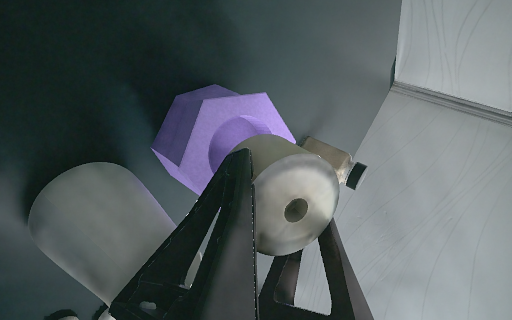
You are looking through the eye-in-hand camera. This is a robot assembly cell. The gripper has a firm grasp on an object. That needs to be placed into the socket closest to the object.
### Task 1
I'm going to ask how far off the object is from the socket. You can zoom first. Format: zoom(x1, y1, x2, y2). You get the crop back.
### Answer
zoom(140, 80, 340, 280)
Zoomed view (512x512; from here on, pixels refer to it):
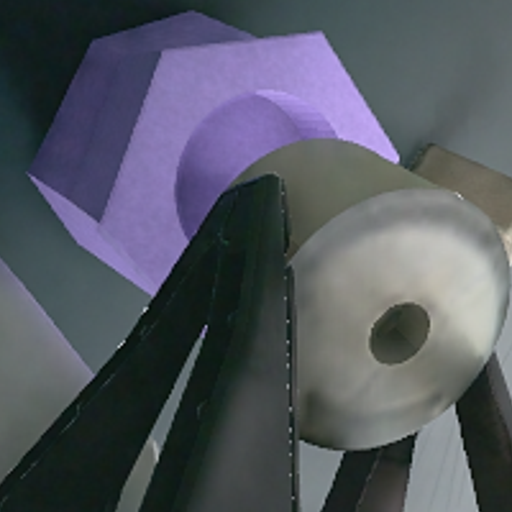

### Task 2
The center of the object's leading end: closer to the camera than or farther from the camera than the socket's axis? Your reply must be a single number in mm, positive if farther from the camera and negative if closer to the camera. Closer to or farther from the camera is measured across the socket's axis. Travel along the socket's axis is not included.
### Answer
-4.5

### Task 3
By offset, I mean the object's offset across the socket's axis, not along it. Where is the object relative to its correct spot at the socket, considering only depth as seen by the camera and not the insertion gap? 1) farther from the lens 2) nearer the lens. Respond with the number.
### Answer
2

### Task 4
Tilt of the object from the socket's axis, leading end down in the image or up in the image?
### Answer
up

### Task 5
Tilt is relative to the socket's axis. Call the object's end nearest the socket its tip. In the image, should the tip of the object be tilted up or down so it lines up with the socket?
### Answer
down

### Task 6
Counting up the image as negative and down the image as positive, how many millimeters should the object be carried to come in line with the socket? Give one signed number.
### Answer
-10.7 mm

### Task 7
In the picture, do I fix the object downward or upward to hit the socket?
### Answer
Fix it upward in the picture.

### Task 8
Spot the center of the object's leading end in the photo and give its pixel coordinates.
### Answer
[311, 250]

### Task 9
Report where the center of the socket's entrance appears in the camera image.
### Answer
[266, 187]

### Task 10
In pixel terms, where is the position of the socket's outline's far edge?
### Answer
[341, 215]

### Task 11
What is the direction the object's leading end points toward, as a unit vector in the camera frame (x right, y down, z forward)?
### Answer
[-0.40, -0.34, 0.85]

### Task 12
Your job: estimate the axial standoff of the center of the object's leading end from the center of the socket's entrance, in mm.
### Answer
38.5 mm

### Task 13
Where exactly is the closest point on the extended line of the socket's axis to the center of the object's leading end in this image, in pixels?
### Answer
[344, 210]

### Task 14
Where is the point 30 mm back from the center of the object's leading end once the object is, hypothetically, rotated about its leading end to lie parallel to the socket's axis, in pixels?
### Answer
[394, 285]

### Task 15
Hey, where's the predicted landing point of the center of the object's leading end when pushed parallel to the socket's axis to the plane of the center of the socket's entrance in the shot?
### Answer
[238, 220]
